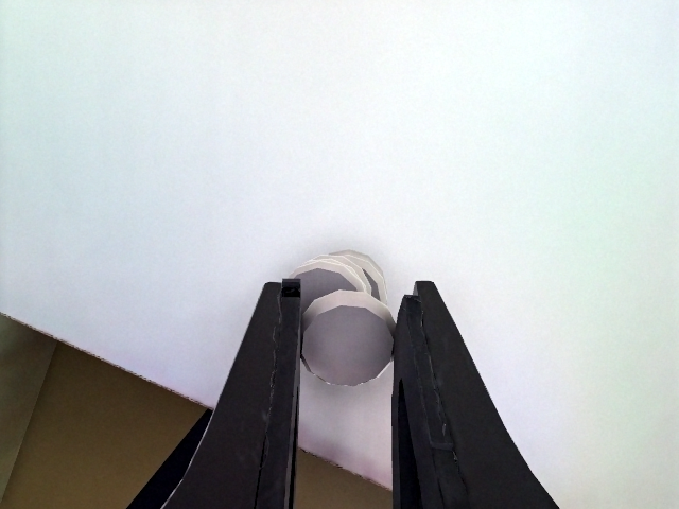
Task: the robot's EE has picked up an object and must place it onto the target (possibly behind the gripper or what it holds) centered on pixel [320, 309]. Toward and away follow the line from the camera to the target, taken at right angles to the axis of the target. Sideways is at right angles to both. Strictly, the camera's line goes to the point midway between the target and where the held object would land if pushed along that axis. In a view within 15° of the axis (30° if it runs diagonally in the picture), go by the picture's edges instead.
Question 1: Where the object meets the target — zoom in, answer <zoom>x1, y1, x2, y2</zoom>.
<zoom>200, 180, 440, 420</zoom>
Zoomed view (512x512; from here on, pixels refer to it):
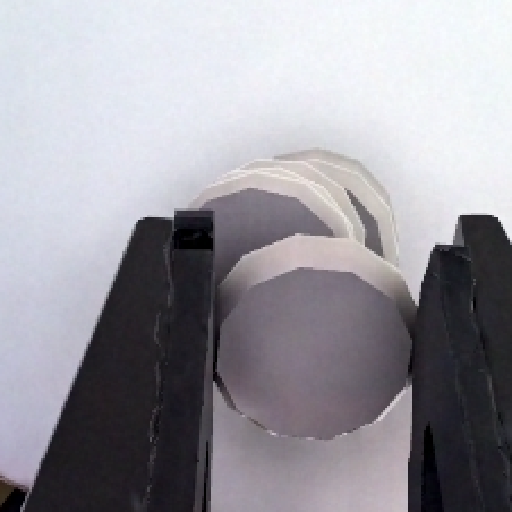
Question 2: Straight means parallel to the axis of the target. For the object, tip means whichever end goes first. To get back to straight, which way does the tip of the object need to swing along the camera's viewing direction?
Away from the camera
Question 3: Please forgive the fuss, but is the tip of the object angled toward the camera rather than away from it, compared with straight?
Yes
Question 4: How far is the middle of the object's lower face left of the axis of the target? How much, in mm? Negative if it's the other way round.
-5.7
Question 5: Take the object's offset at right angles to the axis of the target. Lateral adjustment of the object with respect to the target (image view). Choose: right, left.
Left
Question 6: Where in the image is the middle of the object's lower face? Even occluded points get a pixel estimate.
(312, 326)
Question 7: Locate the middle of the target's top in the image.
(256, 276)
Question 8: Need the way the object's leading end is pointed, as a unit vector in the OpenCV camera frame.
[-0.02, -0.36, 0.93]
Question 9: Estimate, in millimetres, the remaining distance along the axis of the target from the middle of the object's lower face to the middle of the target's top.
8.0 mm
